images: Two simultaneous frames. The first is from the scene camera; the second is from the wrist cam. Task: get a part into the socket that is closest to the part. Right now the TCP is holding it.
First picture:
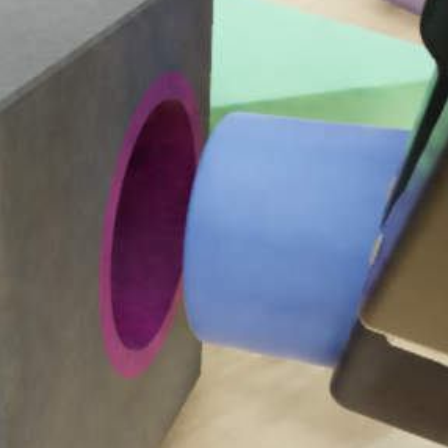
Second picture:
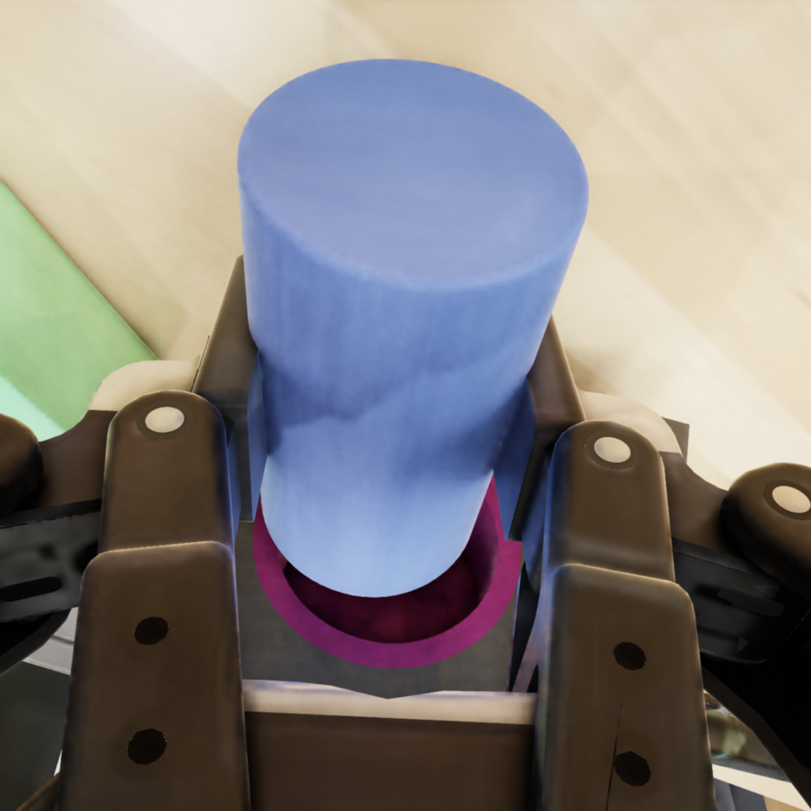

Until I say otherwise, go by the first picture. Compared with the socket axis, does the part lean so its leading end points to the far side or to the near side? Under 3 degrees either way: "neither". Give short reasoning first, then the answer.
If it were straight, the part would be seen about 76° from end-on
It's seen about 74° from end-on
Its tail end leans 76 - 74 = 2° to the near side, so its leading end points to the far side
So: neither
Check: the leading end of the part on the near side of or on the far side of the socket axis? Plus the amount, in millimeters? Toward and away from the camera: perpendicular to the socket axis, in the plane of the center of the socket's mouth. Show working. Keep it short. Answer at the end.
The first picture: leading end at (218, 227), socket at (157, 225)
The second picture: leading end at (369, 497), socket at (388, 534)
Let g be the gap along the axis, d the offset away from the first picture's camera, and s the offset downward in the first picture
s ≈ -1.3 mm
In the first picture it looks 10.2 mm out along the axis: 0.96 g + 0.29 d = 10.2
In the second picture it looks -4.5 mm across the axis (right is positive): -0.8 d + 0.6 s = -4.5
Solving: g = 9.2 mm, d = 4.6 mm
So: far side, 4.6 mm
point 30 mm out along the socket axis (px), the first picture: (338, 255)
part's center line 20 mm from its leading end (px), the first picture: (338, 243)
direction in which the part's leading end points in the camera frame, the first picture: [-0.91, -0.12, 0.41]
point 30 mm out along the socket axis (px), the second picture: (402, 442)
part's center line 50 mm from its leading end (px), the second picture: (394, 313)
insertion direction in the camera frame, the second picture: [-0.09, 0.62, 0.78]
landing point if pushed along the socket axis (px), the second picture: (366, 523)
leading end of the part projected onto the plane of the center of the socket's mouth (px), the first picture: (166, 218)
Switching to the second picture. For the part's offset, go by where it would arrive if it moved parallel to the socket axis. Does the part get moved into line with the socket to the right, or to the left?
right
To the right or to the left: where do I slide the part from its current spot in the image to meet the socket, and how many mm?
To the right, 4.5 mm
